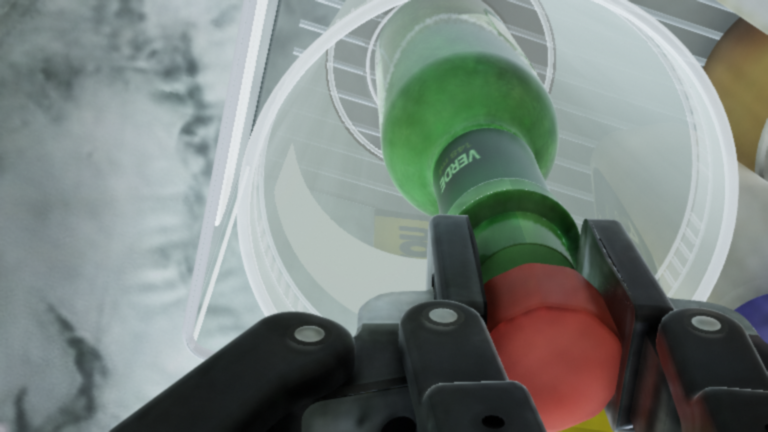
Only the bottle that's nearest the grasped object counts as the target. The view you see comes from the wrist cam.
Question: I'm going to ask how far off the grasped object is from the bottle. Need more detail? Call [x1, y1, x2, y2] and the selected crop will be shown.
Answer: [410, 140, 690, 420]
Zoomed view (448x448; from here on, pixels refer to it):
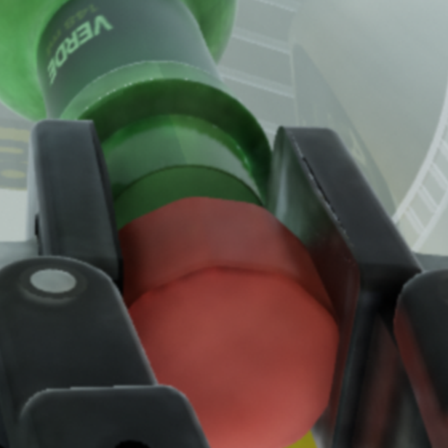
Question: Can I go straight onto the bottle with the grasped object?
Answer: Not yet. Shift the grasped object 2.1 mm away from the camera. Then guide it straight on.
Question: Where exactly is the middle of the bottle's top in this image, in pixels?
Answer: (182, 244)
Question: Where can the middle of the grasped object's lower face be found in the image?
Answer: (199, 295)
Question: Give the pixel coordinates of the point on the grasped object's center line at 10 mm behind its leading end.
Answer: (216, 346)
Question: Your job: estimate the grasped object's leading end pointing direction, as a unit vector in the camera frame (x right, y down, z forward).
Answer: [-0.01, -0.40, 0.92]
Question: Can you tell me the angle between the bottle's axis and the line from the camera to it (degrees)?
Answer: 31°
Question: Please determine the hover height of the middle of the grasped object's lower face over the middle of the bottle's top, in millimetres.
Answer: 14.2 mm
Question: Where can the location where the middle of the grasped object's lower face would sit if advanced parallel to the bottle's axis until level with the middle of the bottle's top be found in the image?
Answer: (178, 229)
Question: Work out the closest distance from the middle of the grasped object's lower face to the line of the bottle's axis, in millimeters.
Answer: 2.1 mm
